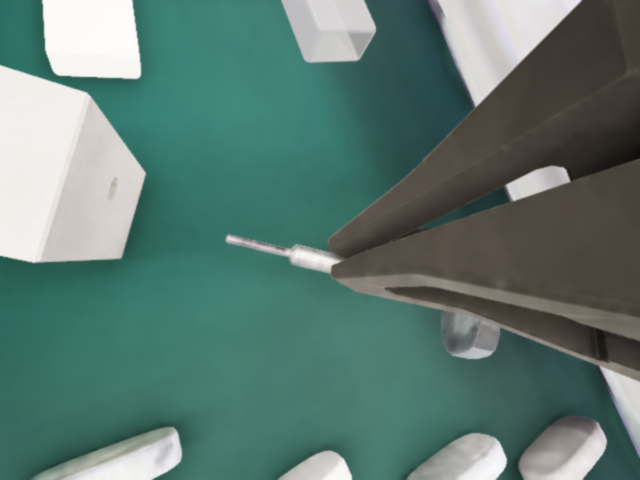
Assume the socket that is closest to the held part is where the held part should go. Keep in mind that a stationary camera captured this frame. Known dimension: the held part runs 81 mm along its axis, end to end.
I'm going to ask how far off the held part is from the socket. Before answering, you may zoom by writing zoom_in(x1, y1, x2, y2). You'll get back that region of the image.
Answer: zoom_in(50, 80, 380, 410)
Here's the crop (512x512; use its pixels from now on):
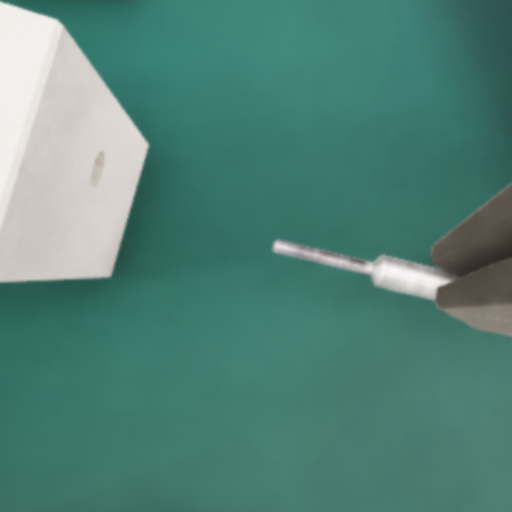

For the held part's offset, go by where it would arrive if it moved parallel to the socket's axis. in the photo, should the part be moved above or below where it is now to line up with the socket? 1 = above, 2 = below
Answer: 1

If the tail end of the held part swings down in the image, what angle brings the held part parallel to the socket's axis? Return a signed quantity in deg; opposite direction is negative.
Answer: 1

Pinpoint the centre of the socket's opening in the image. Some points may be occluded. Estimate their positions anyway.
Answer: [97, 169]

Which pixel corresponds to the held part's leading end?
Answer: [273, 245]

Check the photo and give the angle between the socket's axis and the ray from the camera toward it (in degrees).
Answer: 77

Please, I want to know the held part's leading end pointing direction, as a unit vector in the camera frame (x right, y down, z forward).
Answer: [-0.94, -0.24, -0.24]

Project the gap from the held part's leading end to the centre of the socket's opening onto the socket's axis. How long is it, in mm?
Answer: 29.7 mm

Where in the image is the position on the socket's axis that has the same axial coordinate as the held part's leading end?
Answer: [280, 217]

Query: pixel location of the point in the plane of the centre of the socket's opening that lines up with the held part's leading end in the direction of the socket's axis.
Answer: [89, 199]

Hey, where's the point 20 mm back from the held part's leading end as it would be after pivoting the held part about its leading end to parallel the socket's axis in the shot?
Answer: [382, 272]
